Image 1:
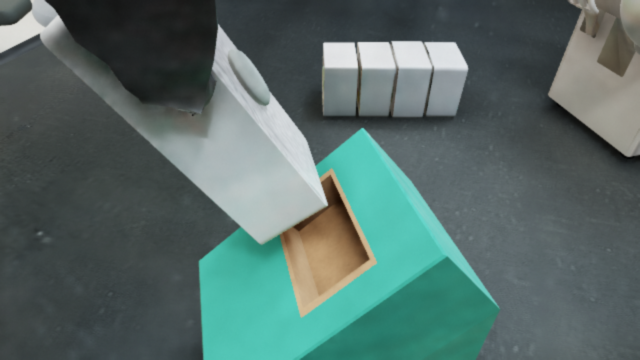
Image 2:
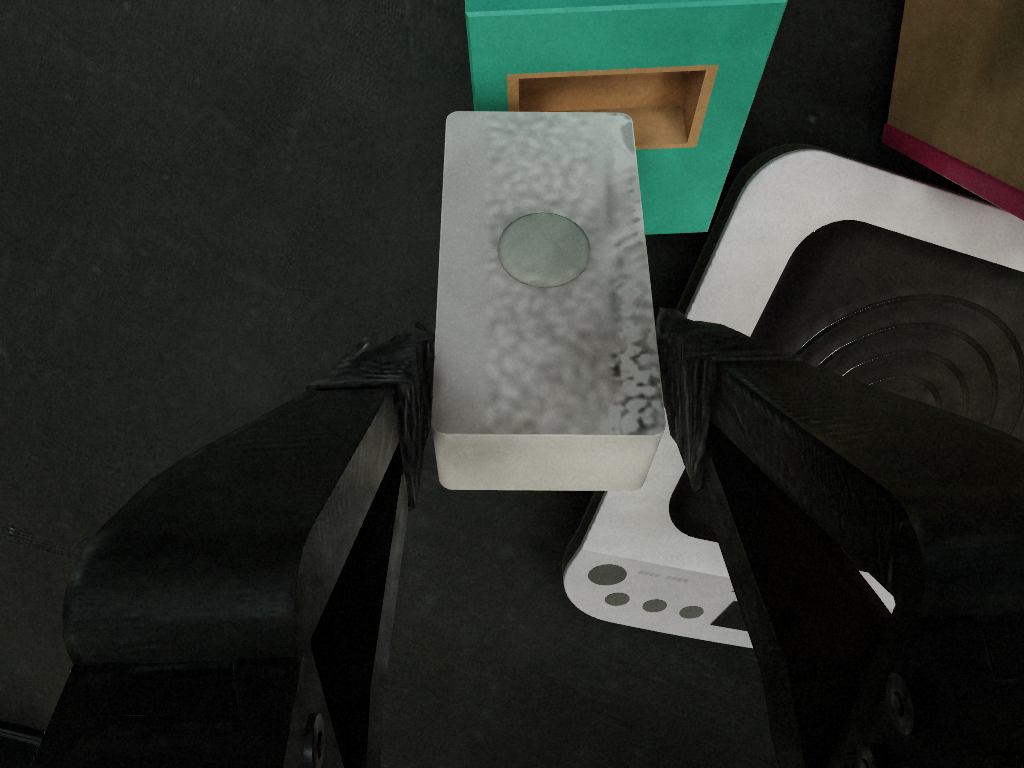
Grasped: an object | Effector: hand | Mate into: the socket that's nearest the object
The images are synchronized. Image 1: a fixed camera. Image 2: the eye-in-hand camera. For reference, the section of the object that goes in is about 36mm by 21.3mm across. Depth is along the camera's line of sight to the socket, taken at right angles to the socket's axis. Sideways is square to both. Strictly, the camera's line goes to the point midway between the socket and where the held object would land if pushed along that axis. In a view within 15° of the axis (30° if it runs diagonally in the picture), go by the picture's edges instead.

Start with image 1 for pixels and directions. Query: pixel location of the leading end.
x=287, y=189
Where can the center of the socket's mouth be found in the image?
x=318, y=235
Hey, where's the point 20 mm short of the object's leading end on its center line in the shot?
x=247, y=144
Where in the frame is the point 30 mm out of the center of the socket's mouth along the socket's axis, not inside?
x=244, y=178
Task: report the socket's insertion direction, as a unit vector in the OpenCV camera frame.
[0.60, 0.54, 0.59]
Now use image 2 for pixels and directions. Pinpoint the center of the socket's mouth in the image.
x=607, y=112
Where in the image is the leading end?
x=537, y=151
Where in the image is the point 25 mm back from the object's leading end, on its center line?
x=539, y=247
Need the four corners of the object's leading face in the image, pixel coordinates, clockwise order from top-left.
x=448, y=109, x=630, y=112, x=616, y=189, x=452, y=187
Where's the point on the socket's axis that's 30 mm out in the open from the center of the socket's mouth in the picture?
x=620, y=236
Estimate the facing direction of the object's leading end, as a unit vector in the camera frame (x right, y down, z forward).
[0.00, -0.86, 0.50]
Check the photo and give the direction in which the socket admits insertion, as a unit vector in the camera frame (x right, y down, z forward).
[-0.04, -0.92, 0.39]
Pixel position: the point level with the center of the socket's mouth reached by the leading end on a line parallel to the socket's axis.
x=535, y=118
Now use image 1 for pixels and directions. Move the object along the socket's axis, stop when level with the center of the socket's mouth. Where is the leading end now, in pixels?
x=304, y=203
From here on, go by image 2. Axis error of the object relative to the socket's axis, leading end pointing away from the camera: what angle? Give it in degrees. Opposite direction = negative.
7.6
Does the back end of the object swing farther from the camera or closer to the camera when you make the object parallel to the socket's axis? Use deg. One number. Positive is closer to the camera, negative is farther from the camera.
-7.6
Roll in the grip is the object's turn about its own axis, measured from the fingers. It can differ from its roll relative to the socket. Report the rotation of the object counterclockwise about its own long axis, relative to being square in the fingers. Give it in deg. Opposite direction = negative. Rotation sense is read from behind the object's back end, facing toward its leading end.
-1.3
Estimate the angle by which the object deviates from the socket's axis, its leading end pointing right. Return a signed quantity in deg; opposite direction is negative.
1.2
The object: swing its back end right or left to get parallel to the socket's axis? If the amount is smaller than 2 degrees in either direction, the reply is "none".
none
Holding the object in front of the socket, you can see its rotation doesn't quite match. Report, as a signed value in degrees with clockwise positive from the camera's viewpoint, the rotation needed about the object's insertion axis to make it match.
-2.4 degrees
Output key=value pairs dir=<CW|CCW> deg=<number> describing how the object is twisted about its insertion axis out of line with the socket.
dir=CW deg=2.4
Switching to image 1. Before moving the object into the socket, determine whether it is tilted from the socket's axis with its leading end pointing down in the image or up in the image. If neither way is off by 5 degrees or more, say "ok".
Down
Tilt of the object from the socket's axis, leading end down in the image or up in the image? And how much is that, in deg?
7.7 degrees down
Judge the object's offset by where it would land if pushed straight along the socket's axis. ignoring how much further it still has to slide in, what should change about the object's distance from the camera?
make it closer
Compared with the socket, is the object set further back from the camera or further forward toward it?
Further back
